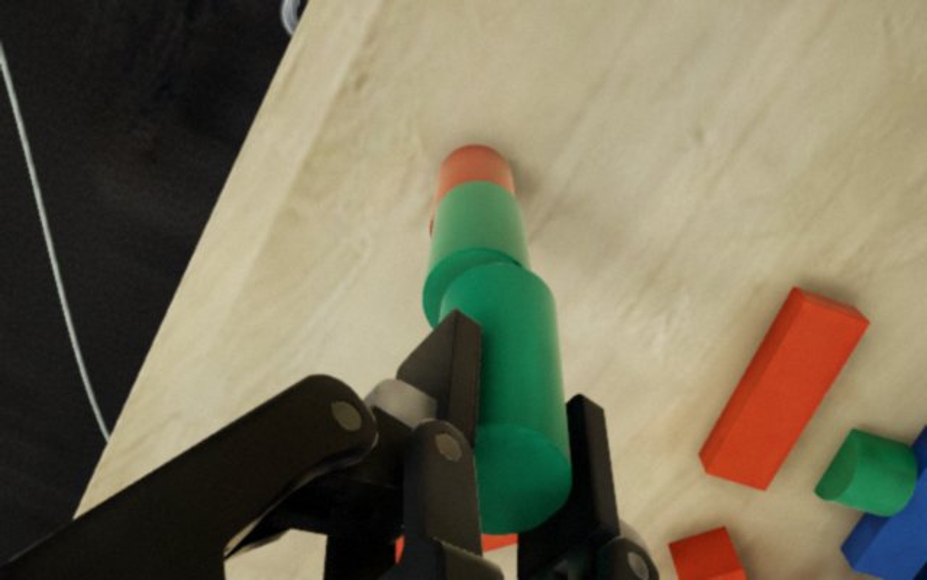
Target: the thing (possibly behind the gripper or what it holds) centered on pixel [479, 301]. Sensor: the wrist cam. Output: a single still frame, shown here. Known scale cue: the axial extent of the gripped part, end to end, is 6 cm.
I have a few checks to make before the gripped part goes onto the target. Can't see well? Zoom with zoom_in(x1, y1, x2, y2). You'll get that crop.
zoom_in(320, 200, 700, 580)
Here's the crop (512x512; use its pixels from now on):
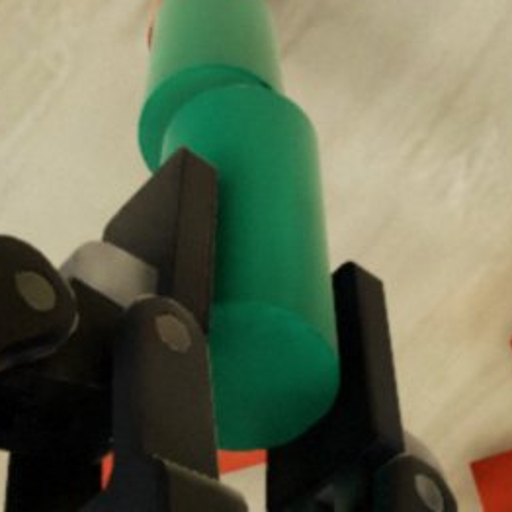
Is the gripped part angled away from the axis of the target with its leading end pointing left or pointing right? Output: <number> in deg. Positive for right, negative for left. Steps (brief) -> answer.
Leading end at (241, 151)
50 mm back along its center line: (237, 335)
If it were straight, that would be at (249, 301)
The difference has a component of 13.2 px left
At about 6.78 px/mm, that's 13.2 / 6.78 = 1.9 mm
Its rear end leans asin(1.9 / 50) = 2° that way, so its leading end points right
=> 2
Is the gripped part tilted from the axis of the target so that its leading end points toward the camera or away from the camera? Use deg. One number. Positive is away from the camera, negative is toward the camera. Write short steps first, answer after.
Leading end at (241, 151)
50 mm back along its center line: (237, 335)
If it were straight, that would be at (249, 301)
The difference has a component of 34.8 px away from the camera
At about 5.65 px/mm, that's 34.8 / 5.65 = 6.2 mm
Its rear end leans asin(6.2 / 50) = 7° that way, so its leading end points toward the camera
=> -7
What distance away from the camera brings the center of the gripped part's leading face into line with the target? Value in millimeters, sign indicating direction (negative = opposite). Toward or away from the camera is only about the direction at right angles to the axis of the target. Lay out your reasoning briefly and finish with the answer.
Leading end at (241, 151), target at (214, 137)
Gap along the axis ≈ 3.9 mm
Pushed straight on, it lands at (240, 142)
Its miss has a component of 5.8 px away from the camera
Scale that way ≈ 4.72 px/mm
Offset = 5.8 / 4.72 = 1.2 mm
=> -1.2
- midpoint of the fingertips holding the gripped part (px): (243, 250)
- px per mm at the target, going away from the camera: 4.7
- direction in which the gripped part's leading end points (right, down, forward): [0.05, -0.53, 0.85]
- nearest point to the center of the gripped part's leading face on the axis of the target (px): (214, 145)
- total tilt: 7°
